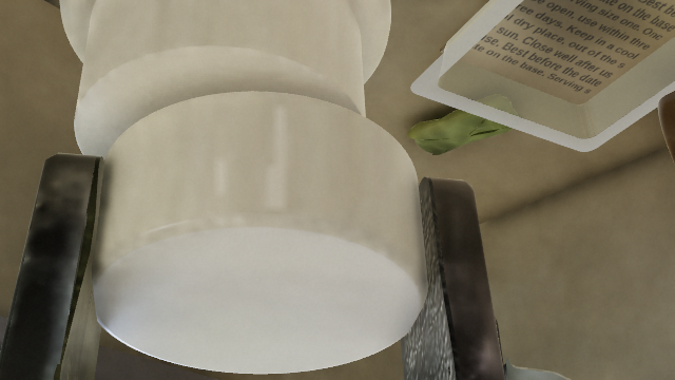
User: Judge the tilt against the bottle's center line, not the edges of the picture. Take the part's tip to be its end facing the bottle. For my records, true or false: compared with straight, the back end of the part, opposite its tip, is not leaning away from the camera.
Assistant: True
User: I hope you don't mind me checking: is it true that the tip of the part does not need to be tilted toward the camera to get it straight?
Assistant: No
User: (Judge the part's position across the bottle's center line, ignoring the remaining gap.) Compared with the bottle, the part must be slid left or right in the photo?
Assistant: Left
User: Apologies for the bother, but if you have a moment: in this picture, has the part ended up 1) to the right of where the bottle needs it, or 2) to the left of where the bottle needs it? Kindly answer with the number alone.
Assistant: 1
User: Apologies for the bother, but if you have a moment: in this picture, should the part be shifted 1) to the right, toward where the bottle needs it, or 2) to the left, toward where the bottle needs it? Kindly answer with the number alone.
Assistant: 2
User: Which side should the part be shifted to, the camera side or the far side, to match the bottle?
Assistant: The camera side, 5.7 mm.
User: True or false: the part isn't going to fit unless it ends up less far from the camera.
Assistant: True
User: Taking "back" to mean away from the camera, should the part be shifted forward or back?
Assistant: forward
